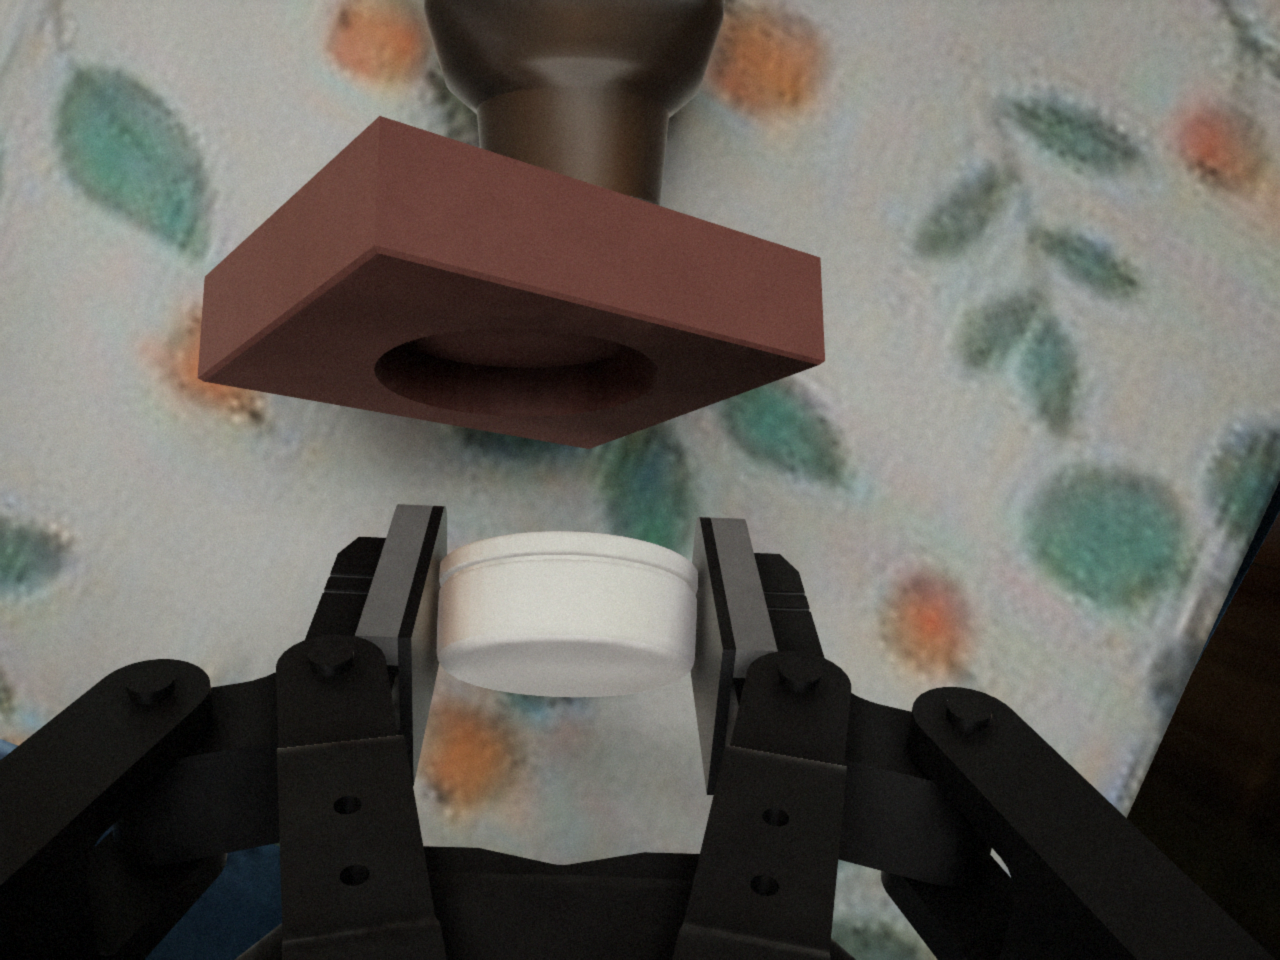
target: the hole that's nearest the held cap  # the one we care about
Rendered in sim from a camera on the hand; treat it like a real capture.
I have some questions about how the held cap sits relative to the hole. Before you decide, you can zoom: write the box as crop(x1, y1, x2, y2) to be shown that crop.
crop(170, 50, 900, 780)
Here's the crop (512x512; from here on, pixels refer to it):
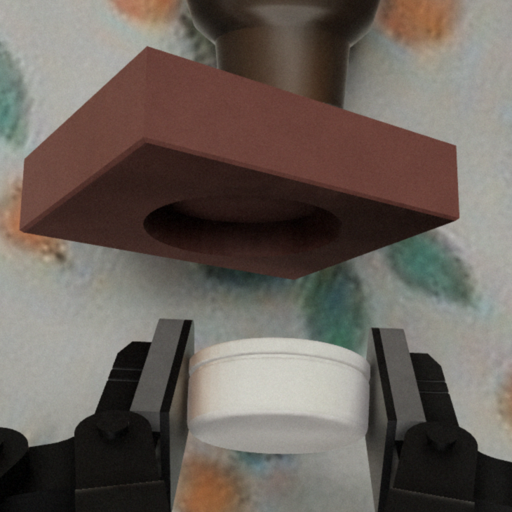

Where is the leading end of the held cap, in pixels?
[279, 367]

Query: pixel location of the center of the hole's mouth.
[244, 229]

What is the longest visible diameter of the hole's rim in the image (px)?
201 px

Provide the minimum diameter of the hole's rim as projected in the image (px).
61 px

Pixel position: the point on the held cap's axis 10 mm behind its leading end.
[278, 414]

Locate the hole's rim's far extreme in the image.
[245, 256]

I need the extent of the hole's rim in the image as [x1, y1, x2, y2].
[143, 195, 343, 256]

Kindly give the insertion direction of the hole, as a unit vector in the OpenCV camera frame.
[-0.01, -0.97, 0.23]

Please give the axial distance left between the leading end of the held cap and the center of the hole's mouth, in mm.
30.9 mm

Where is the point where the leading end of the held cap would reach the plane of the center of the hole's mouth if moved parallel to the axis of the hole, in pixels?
[280, 224]

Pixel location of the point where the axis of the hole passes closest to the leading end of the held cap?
[242, 370]

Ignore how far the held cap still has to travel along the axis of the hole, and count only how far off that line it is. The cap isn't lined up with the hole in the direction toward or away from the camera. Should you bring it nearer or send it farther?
Farther

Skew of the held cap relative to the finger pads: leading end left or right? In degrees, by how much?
Left, 1°

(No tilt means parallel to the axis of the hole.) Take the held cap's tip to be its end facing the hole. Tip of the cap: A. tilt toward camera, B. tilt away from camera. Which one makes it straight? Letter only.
A

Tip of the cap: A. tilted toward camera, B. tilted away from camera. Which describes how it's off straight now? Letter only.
B

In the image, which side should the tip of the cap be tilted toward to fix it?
Left

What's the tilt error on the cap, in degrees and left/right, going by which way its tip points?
2° right

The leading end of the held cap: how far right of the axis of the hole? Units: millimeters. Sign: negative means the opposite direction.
7.7

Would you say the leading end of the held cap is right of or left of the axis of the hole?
Right

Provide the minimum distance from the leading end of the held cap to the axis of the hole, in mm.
8.5 mm
